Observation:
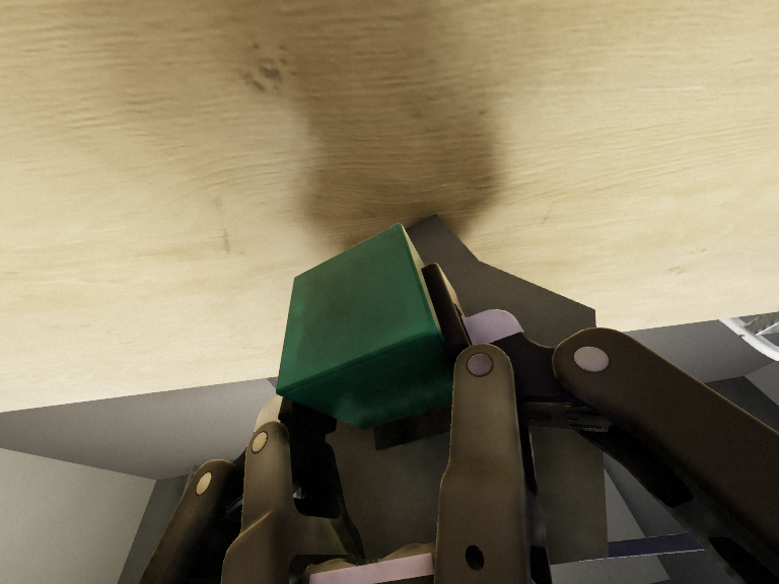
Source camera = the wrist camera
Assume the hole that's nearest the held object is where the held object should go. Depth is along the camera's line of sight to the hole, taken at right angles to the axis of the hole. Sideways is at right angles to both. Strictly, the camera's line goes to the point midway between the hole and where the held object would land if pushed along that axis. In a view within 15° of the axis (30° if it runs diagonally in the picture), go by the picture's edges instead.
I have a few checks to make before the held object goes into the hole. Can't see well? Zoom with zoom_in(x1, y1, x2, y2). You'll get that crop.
zoom_in(280, 230, 570, 520)
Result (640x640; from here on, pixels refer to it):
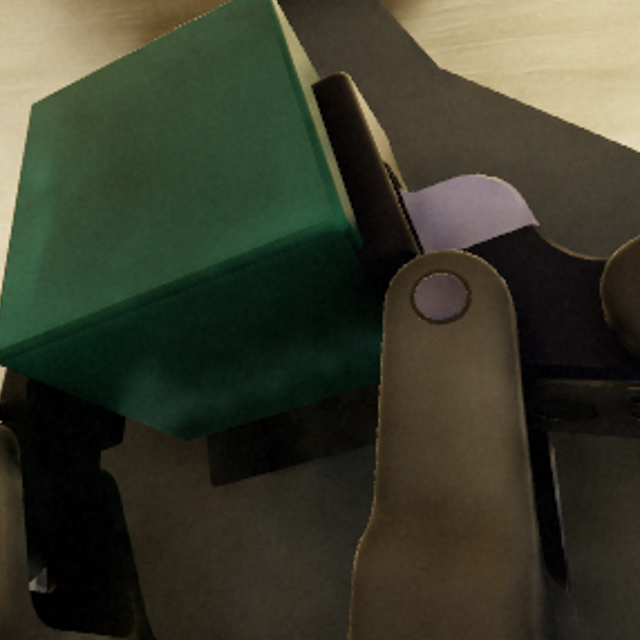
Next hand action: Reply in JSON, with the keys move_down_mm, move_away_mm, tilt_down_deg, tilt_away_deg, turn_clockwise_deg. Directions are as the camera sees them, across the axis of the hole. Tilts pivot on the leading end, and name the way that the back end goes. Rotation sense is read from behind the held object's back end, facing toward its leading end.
{"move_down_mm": -0.2, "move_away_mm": -4.3, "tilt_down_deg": 0, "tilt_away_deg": 0, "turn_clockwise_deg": 1}
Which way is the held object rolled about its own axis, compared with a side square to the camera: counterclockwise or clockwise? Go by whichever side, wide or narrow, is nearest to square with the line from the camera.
Clockwise
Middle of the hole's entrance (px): (310, 310)
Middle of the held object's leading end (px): (280, 282)
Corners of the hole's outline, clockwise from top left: (189, 244), (392, 162), (496, 409), (210, 490)
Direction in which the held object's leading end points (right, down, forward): [0.45, 0.57, 0.69]
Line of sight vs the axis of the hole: 29°
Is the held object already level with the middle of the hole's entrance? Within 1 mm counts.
No
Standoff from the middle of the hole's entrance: 9 mm
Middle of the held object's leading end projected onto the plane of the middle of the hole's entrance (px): (297, 298)
